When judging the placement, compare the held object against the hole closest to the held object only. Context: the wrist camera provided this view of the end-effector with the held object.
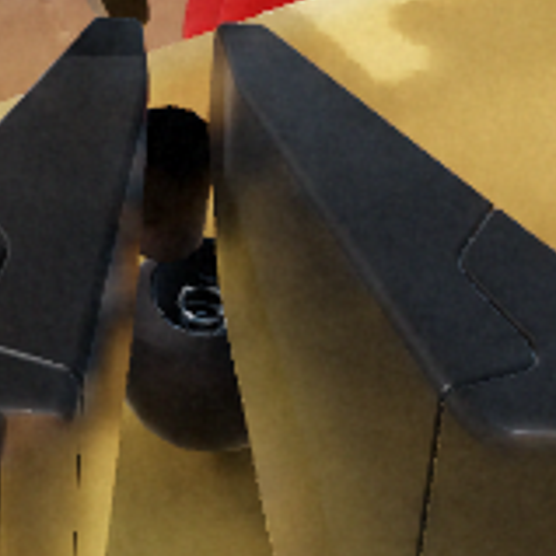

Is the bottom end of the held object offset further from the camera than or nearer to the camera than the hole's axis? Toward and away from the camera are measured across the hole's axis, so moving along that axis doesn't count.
Further
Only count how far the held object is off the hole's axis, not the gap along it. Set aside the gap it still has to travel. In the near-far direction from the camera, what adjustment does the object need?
Move it nearer the camera.
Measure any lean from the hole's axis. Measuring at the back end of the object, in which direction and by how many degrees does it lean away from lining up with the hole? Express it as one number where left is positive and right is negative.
-6°
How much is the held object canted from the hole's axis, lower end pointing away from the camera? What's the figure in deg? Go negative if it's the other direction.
5
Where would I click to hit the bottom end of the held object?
[162, 228]
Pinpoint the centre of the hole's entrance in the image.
[204, 287]
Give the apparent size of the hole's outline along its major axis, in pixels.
102 px
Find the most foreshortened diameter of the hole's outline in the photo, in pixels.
87 px
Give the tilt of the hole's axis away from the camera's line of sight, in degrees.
38 degrees
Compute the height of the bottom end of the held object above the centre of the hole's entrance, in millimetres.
3 mm
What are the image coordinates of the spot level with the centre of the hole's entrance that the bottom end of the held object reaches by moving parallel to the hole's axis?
[163, 248]
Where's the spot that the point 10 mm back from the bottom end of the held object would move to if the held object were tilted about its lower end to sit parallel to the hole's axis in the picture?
[158, 148]
